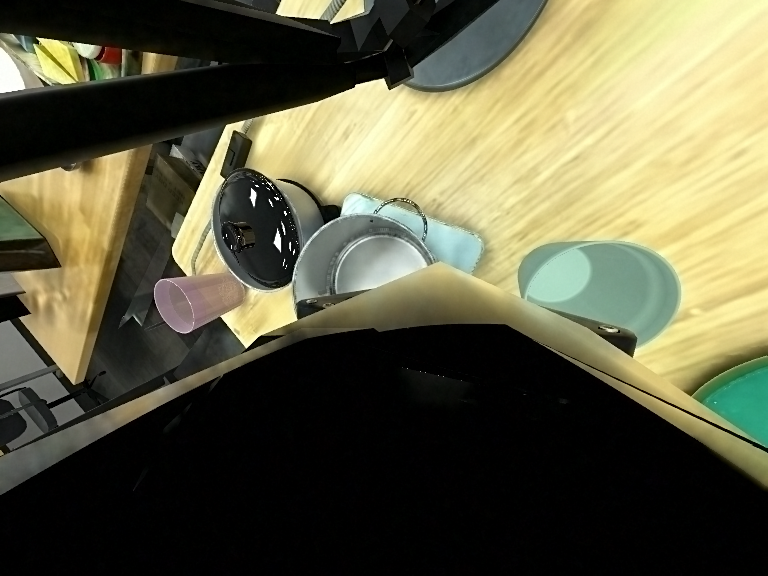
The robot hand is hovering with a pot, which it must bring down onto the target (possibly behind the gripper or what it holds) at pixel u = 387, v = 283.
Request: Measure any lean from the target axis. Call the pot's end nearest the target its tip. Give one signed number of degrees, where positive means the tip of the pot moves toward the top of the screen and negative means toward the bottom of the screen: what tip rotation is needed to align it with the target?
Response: 9

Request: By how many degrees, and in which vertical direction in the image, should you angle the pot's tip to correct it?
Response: 9° up

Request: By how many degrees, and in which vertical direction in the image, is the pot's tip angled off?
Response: 9° down

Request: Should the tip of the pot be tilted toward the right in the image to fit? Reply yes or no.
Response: yes

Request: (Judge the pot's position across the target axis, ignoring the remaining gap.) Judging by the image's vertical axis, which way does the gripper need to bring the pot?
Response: Down
